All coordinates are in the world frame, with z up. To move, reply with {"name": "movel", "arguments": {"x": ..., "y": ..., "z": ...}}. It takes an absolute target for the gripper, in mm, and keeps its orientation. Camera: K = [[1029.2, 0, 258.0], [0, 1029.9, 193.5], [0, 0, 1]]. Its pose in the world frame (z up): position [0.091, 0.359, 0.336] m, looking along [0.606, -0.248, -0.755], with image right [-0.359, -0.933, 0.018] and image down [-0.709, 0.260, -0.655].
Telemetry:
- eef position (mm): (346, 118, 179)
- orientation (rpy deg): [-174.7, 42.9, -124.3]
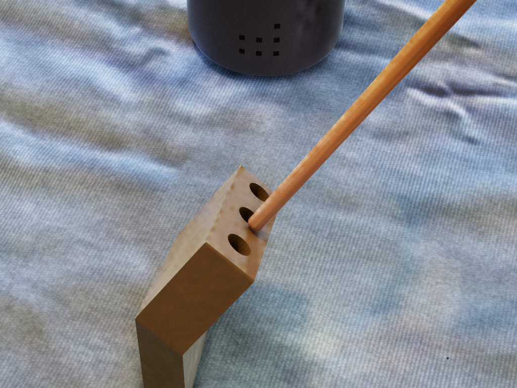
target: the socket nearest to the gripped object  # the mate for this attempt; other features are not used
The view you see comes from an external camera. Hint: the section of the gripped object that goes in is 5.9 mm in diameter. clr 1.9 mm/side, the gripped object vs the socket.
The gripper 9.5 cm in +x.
{"name": "movel", "arguments": {"x": 441, "y": 118, "z": 179}}
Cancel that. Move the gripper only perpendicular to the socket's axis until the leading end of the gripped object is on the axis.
{"name": "movel", "arguments": {"x": 353, "y": 116, "z": 177}}
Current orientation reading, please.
[-174.7, 42.9, -124.3]
